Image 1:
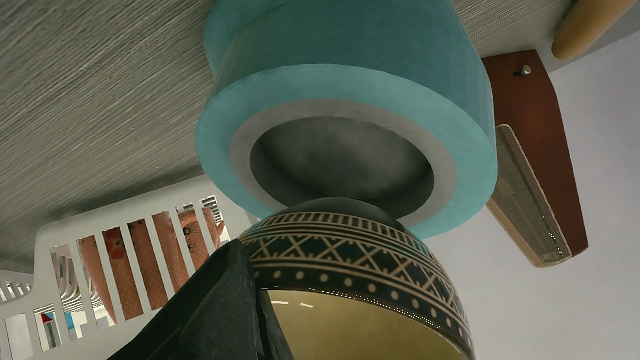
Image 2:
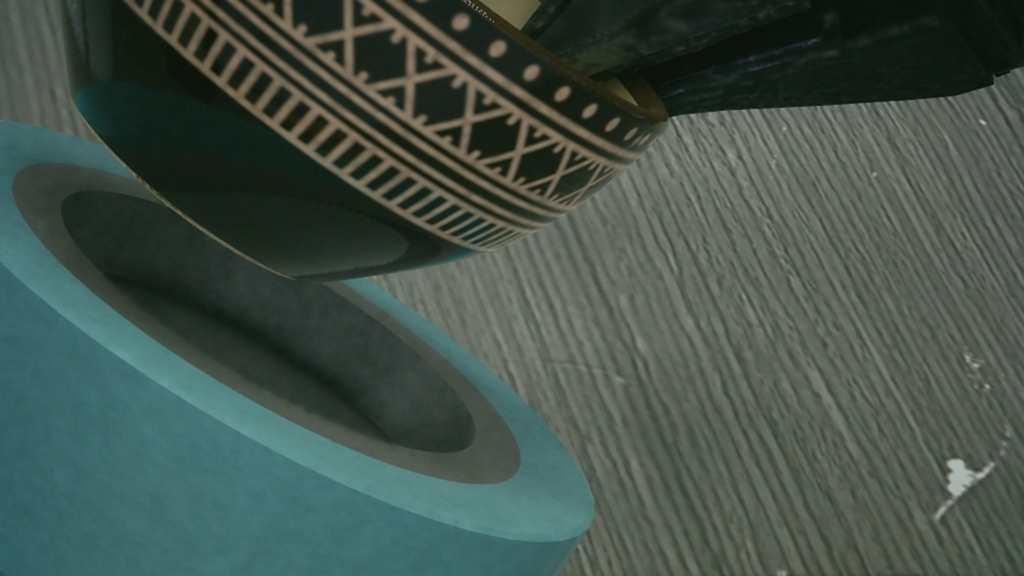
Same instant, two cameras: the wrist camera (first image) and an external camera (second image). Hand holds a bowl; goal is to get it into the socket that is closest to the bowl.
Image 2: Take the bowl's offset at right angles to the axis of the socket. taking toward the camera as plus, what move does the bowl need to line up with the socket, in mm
-5 mm
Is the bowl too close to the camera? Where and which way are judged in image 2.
Yes.
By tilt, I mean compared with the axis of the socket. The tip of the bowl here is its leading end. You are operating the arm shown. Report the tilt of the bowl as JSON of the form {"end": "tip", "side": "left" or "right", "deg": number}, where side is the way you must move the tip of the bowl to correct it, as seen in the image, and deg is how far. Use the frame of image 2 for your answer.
{"end": "tip", "side": "right", "deg": 8}
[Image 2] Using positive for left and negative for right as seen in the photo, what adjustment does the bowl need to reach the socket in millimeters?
-23 mm
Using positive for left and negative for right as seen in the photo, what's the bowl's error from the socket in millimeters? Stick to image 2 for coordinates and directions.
+23 mm
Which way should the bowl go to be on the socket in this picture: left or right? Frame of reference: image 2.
right
